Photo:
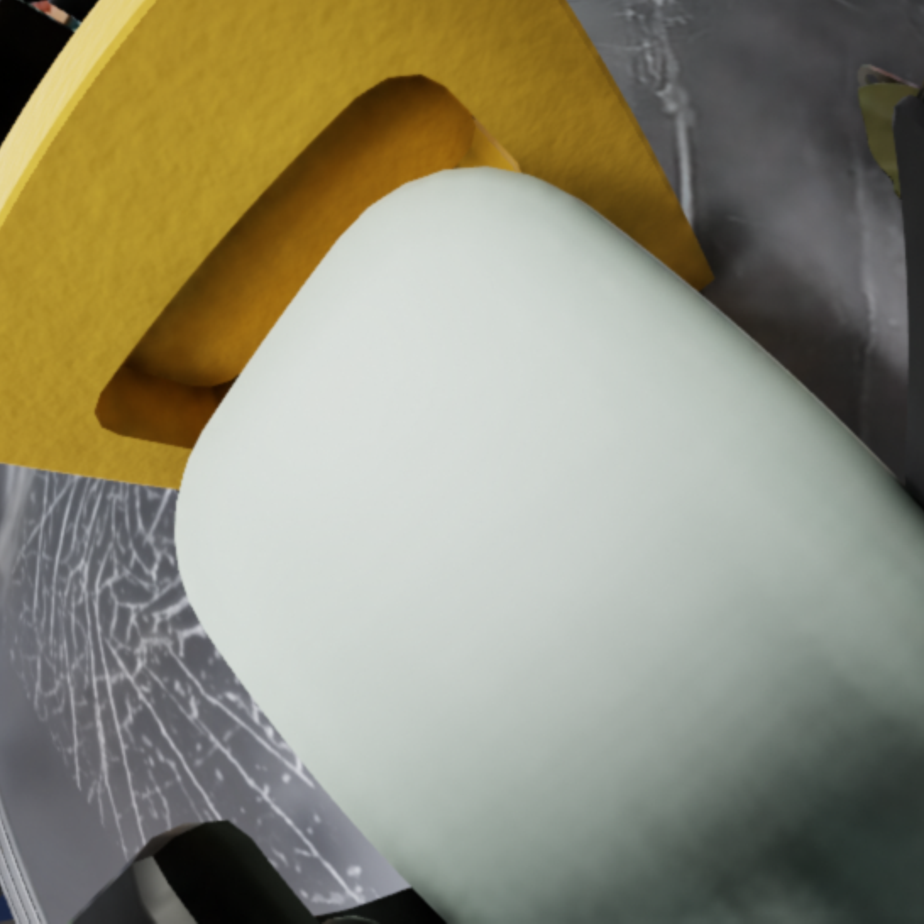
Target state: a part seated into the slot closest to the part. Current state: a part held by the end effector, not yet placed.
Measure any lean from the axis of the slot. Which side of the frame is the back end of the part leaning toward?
Right

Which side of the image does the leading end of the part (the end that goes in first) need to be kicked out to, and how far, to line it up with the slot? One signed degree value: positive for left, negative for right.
-15°

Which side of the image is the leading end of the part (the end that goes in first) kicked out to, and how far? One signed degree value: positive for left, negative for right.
15°

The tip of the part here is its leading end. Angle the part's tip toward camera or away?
away

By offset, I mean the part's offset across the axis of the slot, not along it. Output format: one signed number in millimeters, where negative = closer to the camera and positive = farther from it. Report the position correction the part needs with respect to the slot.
-2.0

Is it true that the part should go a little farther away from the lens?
No
